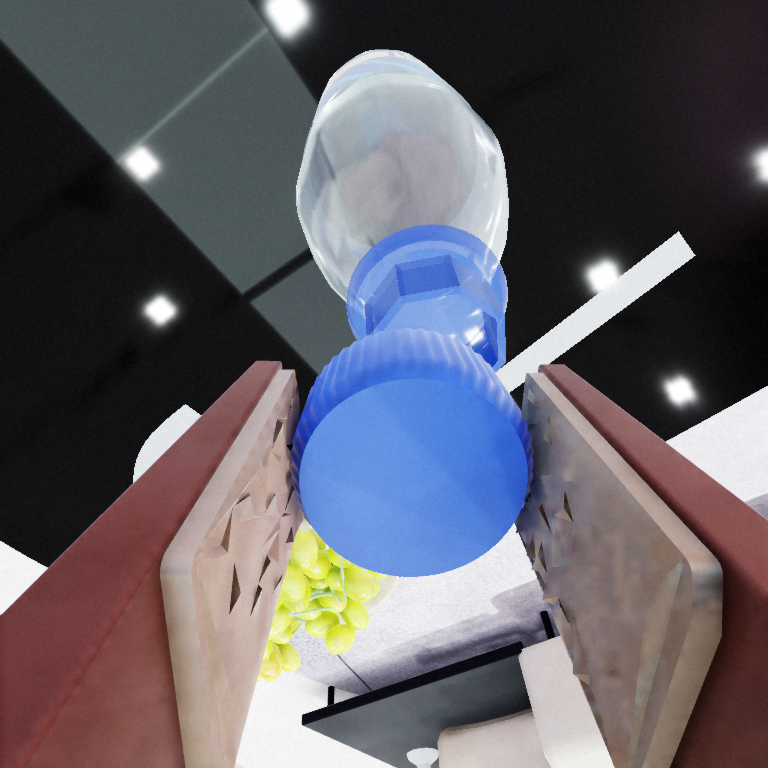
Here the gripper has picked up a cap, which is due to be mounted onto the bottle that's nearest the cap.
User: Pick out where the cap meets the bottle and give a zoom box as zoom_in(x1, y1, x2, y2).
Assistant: zoom_in(230, 160, 670, 600)
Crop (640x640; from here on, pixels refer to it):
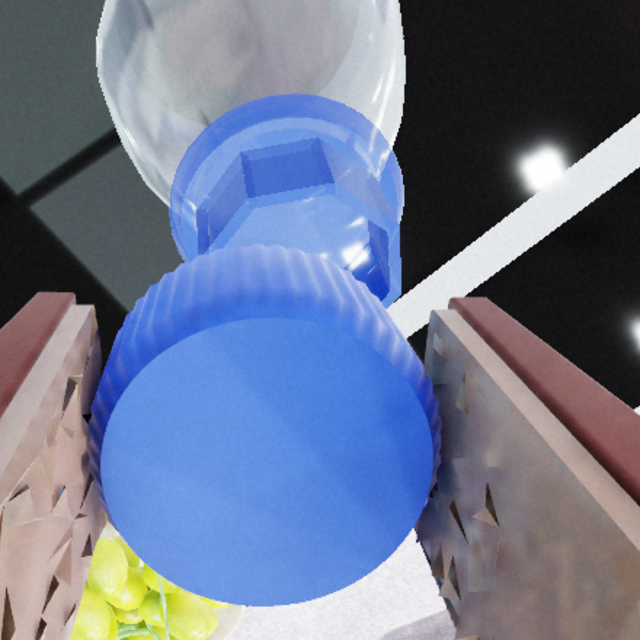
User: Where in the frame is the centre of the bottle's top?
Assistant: (302, 277)
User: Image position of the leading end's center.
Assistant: (256, 388)
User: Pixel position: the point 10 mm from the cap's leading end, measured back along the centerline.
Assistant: (262, 437)
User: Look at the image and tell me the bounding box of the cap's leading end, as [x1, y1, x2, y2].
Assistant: [107, 244, 405, 514]
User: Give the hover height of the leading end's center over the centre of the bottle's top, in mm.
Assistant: 16.7 mm
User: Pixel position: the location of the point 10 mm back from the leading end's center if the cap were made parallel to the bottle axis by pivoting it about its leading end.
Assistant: (266, 462)
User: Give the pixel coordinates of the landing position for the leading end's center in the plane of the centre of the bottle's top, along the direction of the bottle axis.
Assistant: (245, 295)
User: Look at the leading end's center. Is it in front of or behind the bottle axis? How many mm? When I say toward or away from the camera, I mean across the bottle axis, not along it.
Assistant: Behind, 1.0 mm
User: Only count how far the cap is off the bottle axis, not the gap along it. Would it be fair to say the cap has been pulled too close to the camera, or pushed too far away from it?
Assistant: pushed
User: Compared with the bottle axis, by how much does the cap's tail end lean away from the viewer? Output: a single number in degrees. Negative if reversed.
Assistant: -17
